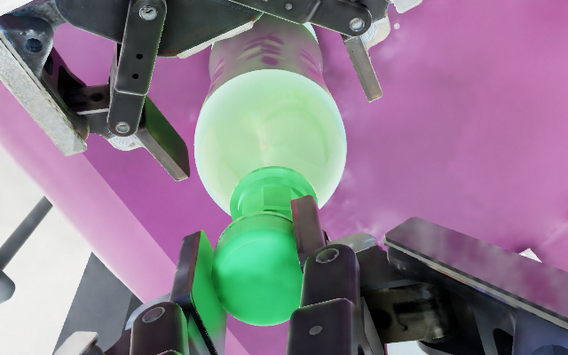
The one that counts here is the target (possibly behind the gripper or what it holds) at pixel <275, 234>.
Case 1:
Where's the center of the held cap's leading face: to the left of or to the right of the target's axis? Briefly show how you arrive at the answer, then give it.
Leading end at (264, 258), target at (275, 234)
Gap along the axis ≈ 24.7 mm
Pushed straight on, it lands at (263, 213)
Its miss has a component of 11.3 px to the left
Scale that way ≈ 2.98 px/mm
Offset = 11.3 / 2.98 = 3.8 mm
Final answer: Left
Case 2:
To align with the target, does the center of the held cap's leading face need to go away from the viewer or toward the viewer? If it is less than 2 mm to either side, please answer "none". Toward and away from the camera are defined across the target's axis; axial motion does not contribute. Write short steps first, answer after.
Leading end at (264, 258), target at (275, 234)
Gap along the axis ≈ 24.7 mm
Pushed straight on, it lands at (263, 213)
Its miss has a component of 21.9 px toward the viewer
Scale that way ≈ 2.49 px/mm
Offset = 21.9 / 2.49 = 8.8 mm
Final answer: Away
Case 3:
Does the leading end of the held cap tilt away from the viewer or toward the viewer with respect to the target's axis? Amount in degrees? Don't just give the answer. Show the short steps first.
Leading end at (264, 258)
10 mm back along its center line: (264, 271)
If it were straight, that would be at (264, 279)
The difference has a component of 6.9 px toward the viewer
At about 2.8 px/mm, that's 6.9 / 2.8 = 2.5 mm
Its rear end leans asin(2.5 / 10) = 14° that way, so its leading end points away from the viewer
Final answer: Away, 14°
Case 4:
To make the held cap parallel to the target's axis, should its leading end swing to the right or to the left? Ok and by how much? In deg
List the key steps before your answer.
Leading end at (264, 258)
10 mm back along its center line: (264, 271)
If it were straight, that would be at (264, 279)
The difference has a component of 0.2 px to the left
At about 3.53 px/mm, that's 0.2 / 3.53 = 0.1 mm
Its rear end leans asin(0.1 / 10) = 1° that way, so its leading end points to the right
Final answer: Left, 1°
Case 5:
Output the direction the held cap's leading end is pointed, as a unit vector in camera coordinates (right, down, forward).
[-0.03, -0.26, 0.96]
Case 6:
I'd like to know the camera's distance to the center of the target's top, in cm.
21.5 cm
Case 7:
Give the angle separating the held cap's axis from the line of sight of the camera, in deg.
22°
